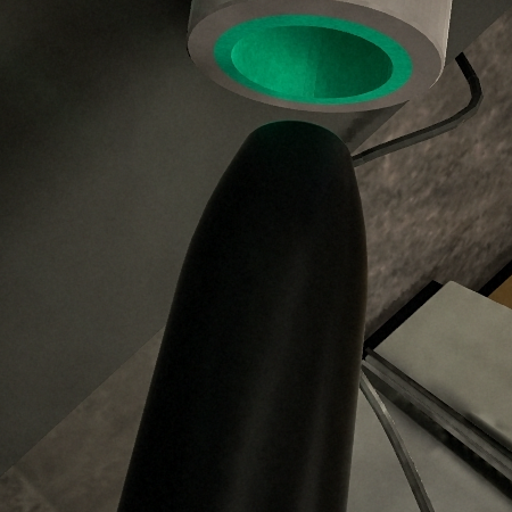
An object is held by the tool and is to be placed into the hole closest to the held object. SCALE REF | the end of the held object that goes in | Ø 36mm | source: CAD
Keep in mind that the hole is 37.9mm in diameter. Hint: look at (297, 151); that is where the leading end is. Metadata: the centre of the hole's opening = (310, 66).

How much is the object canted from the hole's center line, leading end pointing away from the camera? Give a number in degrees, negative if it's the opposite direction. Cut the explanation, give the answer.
20

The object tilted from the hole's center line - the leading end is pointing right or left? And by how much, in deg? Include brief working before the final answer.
Leading end at (297, 151)
50 mm back along its center line: (259, 357)
If it were straight, that would be at (267, 365)
The difference has a component of 8.2 px left
At about 4.74 px/mm, that's 8.2 / 4.74 = 1.7 mm
Its tail end leans asin(1.7 / 50) = 2° that way, so its leading end points right
So: 2° right

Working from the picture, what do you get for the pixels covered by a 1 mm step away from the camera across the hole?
1.8

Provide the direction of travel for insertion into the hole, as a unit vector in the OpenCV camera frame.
[0.14, -0.99, 0.07]

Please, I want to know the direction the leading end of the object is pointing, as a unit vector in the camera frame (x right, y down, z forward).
[0.19, -0.89, 0.41]

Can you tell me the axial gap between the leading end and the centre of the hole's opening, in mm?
20.7

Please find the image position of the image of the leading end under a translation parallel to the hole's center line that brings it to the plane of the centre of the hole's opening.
(309, 66)
